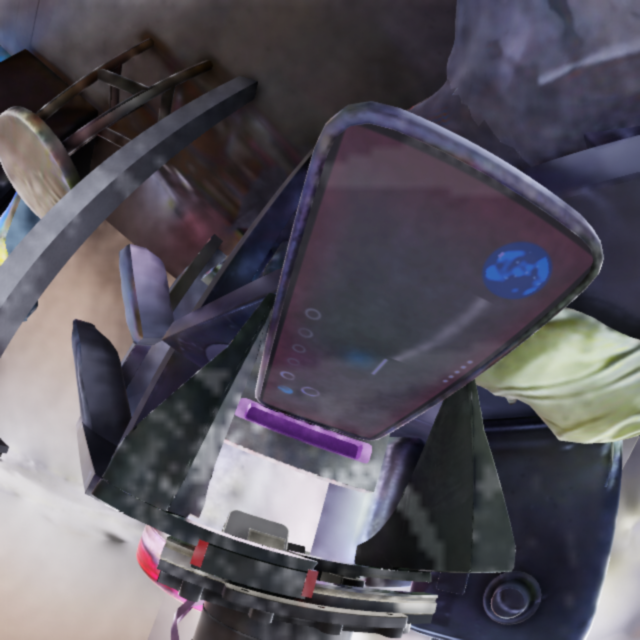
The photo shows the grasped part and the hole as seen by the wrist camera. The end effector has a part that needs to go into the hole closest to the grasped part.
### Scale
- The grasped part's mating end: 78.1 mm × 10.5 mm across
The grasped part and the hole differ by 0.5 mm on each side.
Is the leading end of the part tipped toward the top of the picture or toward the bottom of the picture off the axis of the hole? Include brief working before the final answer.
Leading end at [316, 417]
50 mm back along its center line: [341, 387]
If it were straight, that would be at [334, 395]
The difference has a component of 8.2 px toward the top of the picture
At about 2.03 px/mm, that's 8.2 / 2.03 = 4.0 mm
Its tail end leans asin(4.0 / 50) = 5° that way, so its leading end points toward the bottom of the picture
=> Down
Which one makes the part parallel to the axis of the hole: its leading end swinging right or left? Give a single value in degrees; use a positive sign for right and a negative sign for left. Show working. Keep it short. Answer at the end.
Leading end at [316, 417]
50 mm back along its center line: [341, 387]
If it were straight, that would be at [334, 395]
The difference has a component of 7.8 px right
At about 2.08 px/mm, that's 7.8 / 2.08 = 3.8 mm
Its tail end leans asin(3.8 / 50) = 4° that way, so its leading end points left
=> 4
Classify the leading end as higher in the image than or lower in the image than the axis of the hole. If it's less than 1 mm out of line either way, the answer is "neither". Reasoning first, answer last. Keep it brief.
Leading end at [316, 417], hole at [304, 431]
Gap along the axis ≈ 12.8 mm
Pushed straight in, it lands at [312, 421]
Its miss has a component of 10.4 px toward the top of the picture
Scale that way ≈ 1.51 px/mm
Offset = 10.4 / 1.51 = 6.9 mm
=> Higher
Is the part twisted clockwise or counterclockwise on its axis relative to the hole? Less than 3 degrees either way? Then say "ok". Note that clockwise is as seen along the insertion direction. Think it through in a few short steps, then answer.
Across its leading end, its midline runs from [265, 399] to [365, 433]
Matched to the hole, that would run from [266, 397] to [364, 435]
So it's rolled about 2° counterclockwise
=> ok
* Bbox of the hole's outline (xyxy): [243, 401, 364, 460]
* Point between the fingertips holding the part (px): [366, 351]
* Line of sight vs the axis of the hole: 12 degrees
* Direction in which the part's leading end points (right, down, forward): [-0.25, 0.55, 0.80]
